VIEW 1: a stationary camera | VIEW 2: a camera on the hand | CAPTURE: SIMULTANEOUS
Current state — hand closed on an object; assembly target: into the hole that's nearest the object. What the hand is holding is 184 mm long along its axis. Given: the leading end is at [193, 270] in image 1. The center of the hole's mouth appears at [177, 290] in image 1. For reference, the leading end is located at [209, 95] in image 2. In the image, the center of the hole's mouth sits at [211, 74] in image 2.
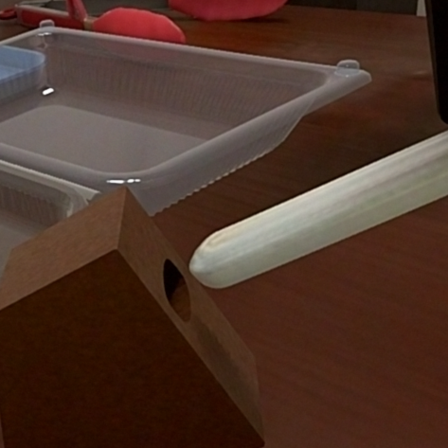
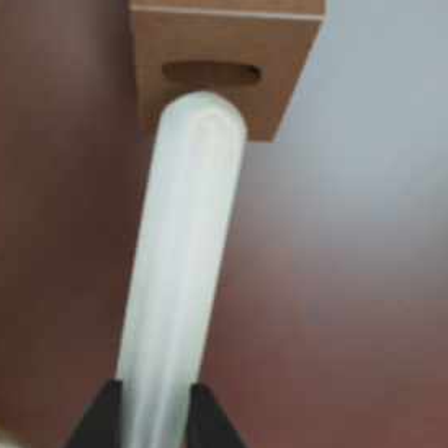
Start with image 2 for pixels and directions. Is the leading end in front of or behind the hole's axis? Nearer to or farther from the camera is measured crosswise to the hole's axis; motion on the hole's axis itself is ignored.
In front
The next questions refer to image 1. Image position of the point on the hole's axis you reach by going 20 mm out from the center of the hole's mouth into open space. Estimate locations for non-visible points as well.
[257, 251]
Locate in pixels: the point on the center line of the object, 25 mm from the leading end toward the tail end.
[299, 225]
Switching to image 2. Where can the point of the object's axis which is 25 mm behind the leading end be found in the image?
[186, 213]
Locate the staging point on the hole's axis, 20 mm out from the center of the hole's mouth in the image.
[204, 165]
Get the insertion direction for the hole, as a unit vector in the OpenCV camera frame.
[0.09, -0.97, 0.21]
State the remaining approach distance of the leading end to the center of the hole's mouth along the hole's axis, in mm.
6 mm
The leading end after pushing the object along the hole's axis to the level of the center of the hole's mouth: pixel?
[211, 67]
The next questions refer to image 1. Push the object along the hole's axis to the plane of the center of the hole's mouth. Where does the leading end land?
[170, 281]
